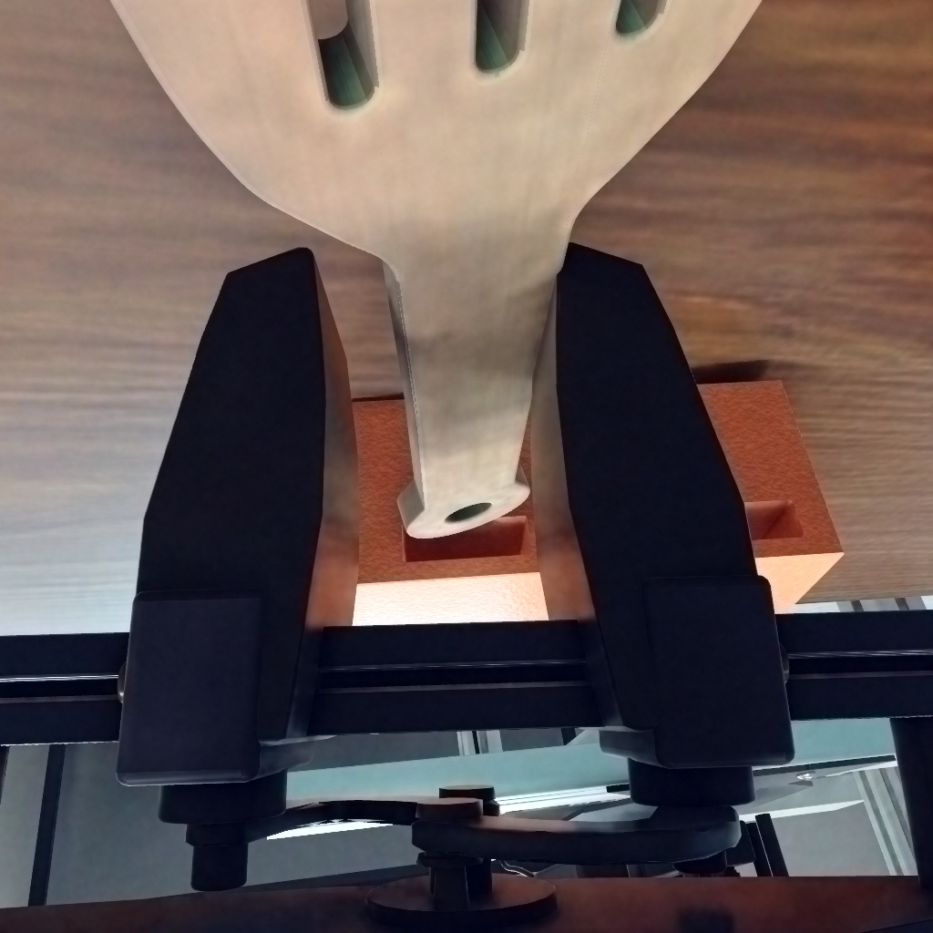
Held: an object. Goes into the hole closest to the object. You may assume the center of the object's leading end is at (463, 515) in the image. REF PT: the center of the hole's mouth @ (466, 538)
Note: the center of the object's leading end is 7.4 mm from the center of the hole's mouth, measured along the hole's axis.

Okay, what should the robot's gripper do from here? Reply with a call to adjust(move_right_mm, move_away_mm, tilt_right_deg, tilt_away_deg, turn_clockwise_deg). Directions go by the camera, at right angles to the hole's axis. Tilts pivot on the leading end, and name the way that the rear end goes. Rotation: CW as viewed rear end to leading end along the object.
adjust(0.9, -1.7, 0, 12, 14)
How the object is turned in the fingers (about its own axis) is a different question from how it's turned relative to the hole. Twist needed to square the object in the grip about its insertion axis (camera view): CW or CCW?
CW
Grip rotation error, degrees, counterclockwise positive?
+17°
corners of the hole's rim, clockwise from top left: (401, 523), (526, 515), (532, 554), (403, 562)
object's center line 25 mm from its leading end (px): (464, 476)
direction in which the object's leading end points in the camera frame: [-0.01, 0.33, 0.94]
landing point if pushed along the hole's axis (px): (462, 531)
